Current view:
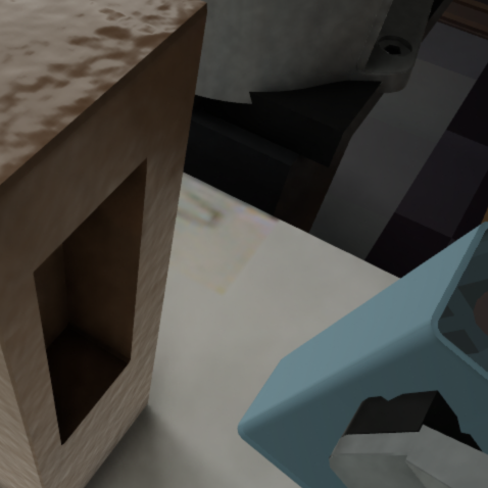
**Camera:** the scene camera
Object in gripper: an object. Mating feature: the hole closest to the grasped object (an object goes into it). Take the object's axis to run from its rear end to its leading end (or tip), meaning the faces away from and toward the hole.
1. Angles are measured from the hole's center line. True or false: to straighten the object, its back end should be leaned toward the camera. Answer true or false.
true
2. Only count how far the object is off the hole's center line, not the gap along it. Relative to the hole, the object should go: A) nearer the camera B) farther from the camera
A
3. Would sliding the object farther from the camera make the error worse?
Yes
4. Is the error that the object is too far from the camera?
Yes
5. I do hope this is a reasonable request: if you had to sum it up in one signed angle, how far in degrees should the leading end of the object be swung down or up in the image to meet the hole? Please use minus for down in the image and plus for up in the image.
-9.6°
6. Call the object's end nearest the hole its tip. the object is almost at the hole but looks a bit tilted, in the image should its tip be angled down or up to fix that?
its tip should be angled down.
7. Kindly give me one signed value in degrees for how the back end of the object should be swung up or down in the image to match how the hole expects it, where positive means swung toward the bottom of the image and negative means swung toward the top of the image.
-9.6°
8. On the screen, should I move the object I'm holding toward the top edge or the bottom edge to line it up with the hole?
bottom
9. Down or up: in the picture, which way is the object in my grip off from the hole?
up
